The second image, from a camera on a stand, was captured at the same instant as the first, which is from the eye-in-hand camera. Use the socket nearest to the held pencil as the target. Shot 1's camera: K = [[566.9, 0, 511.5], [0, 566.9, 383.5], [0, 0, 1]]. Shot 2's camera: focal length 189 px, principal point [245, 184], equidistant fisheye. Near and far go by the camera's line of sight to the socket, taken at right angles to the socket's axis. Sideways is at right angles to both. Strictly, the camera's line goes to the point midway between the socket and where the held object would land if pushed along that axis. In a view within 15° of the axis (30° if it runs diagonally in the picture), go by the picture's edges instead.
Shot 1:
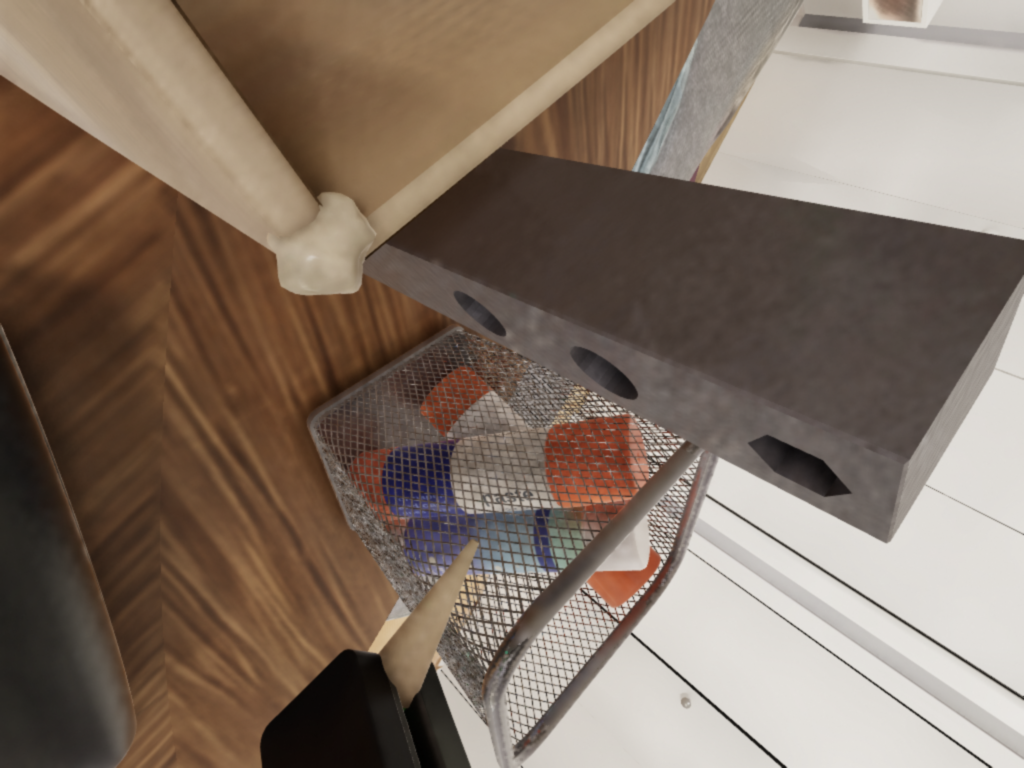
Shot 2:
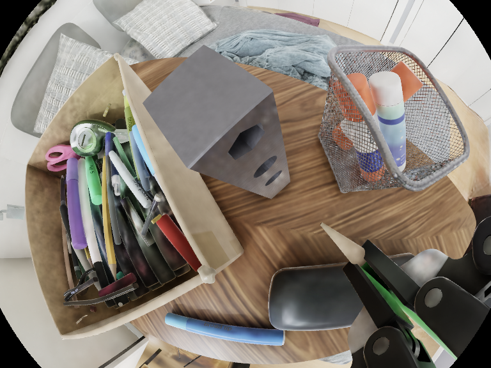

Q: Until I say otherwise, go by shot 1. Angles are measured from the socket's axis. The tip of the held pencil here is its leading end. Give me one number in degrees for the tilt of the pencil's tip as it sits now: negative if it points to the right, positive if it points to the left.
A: +7°

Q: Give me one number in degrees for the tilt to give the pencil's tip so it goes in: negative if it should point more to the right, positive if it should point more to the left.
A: -7°

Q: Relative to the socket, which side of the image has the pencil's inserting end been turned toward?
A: Left

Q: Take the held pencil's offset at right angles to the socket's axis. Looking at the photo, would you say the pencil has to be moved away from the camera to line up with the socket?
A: No

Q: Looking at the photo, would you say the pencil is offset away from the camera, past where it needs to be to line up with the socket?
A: Yes

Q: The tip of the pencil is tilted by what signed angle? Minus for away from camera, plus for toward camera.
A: +5°

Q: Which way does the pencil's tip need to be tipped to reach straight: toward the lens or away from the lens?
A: Away from the lens, by 5°.

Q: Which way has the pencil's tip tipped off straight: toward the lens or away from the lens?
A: Toward the lens, by 5°.
